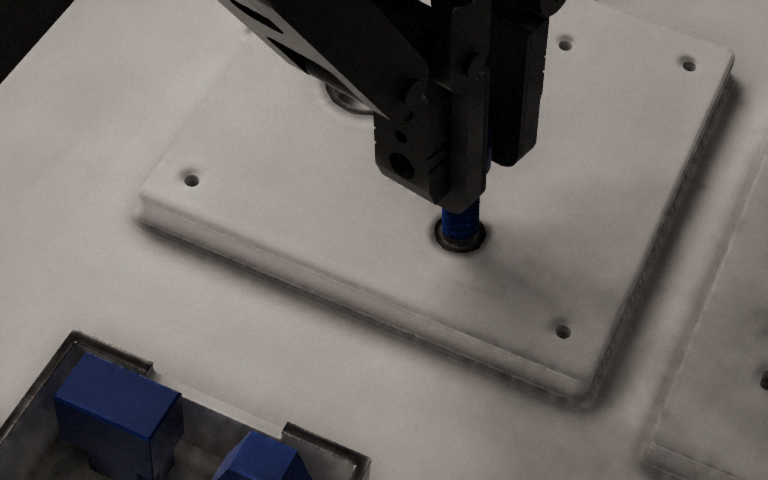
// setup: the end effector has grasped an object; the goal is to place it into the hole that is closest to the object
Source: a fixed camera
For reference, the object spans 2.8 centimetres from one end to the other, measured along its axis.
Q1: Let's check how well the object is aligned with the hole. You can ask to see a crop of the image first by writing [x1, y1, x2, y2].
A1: [420, 200, 520, 300]
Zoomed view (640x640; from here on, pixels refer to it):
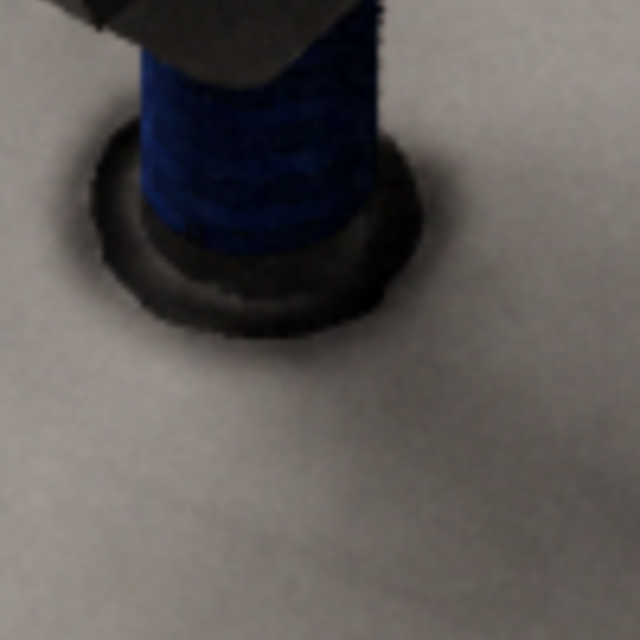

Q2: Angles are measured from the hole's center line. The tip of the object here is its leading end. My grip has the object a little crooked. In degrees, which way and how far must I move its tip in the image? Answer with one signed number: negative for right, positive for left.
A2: 6.2°

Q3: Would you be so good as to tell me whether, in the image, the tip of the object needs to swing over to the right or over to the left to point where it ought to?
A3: It needs to swing 6.2° over to the left.

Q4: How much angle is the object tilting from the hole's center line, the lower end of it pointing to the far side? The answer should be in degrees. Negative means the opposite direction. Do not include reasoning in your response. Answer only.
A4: -2.7

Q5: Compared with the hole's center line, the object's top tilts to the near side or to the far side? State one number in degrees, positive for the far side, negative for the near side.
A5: +2.7

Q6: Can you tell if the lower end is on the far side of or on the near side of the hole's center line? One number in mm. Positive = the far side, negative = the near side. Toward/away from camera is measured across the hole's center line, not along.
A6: +0.5

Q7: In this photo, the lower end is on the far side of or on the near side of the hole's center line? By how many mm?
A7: 0.5 mm to the far side
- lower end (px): x=259, y=178
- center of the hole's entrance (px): x=254, y=207
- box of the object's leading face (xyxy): [141, 91, 377, 266]
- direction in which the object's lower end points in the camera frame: [0.03, 0.67, 0.74]
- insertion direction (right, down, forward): [-0.07, 0.62, 0.78]
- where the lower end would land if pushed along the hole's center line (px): x=255, y=197
